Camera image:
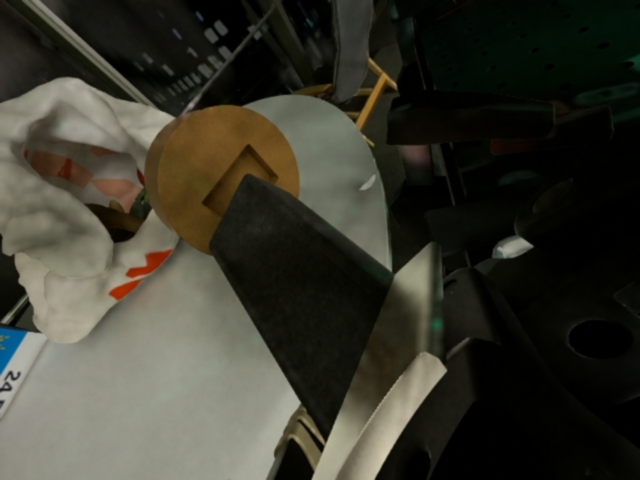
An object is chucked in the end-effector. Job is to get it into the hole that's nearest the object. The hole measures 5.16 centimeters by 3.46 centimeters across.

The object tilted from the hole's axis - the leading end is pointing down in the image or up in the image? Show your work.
Leading end at (248, 217)
50 mm back along its center line: (294, 267)
If it were straight, that would be at (305, 238)
The difference has a component of 31.5 px down in the image
At about 2.14 px/mm, that's 31.5 / 2.14 = 14.7 mm
Its rear end leans asin(14.7 / 50) = 17° that way, so its leading end points up in the image
Answer: up
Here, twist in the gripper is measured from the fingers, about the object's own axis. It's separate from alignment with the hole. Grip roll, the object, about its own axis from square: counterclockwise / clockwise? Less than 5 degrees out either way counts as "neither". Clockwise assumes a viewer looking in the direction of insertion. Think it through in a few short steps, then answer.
Across its leading end, its midline runs from (231, 248) to (267, 183)
Square in the fingers, that would run from (227, 247) to (271, 186)
So it's rolled about 8° counterclockwise
Answer: counterclockwise
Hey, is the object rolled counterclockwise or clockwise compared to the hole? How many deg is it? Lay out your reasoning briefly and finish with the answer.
Across its leading end, its midline runs from (231, 248) to (267, 183)
Matched to the hole, that would run from (221, 244) to (275, 190)
So it's rolled about 19° counterclockwise
Answer: counterclockwise, 19 degrees
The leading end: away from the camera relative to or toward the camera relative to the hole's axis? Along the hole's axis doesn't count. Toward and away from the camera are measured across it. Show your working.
Leading end at (248, 217), hole at (244, 188)
Gap along the axis ≈ 31.1 mm
Pushed straight in, it lands at (225, 208)
Its miss has a component of 13.3 px toward the camera
Scale that way ≈ 1.37 px/mm
Offset = 13.3 / 1.37 = 9.7 mm
Answer: toward
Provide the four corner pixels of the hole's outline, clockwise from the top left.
(248, 142), (279, 177), (240, 231), (200, 203)
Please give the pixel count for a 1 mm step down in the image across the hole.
1.4
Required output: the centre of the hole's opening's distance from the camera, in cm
18.1 cm
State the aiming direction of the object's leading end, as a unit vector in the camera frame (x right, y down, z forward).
[-0.61, -0.53, 0.59]
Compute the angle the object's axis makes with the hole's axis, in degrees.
17 degrees
